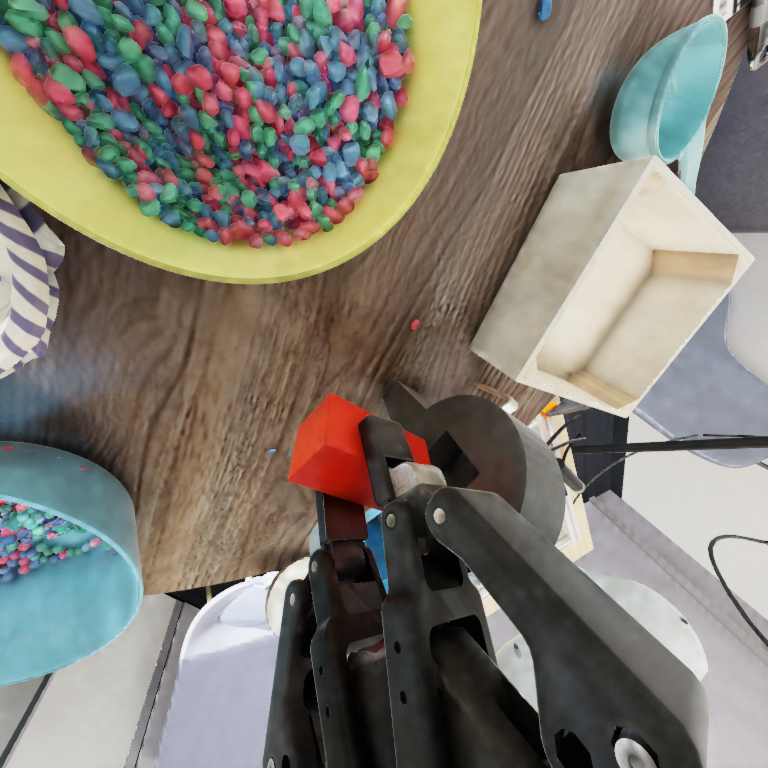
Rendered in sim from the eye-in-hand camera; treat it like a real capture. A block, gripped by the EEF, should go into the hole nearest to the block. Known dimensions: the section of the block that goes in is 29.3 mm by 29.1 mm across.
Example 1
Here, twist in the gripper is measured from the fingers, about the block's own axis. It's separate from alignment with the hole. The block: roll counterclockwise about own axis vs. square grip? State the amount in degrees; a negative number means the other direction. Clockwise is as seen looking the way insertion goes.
0.0

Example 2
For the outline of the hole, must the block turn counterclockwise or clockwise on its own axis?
counterclockwise

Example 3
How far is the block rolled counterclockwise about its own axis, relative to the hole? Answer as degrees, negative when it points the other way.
-16.3

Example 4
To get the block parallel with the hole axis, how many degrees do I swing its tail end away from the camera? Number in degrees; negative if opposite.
-1.1

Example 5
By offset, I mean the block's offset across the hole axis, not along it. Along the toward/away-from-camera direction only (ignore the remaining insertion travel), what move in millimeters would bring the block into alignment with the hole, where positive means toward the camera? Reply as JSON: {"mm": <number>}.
{"mm": 4.0}

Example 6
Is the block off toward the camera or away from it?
away
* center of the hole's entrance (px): x=440, y=473
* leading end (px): x=411, y=477
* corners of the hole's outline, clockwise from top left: x=446, y=429, x=480, y=473, x=433, y=523, x=409, y=472
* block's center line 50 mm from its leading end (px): x=328, y=443
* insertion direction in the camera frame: [0.76, 0.44, 0.48]
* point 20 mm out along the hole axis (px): x=413, y=461
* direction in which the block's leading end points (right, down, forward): [0.77, 0.45, 0.46]
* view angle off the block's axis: 50.3°
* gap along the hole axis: 14.5 mm
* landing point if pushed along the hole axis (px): x=430, y=484
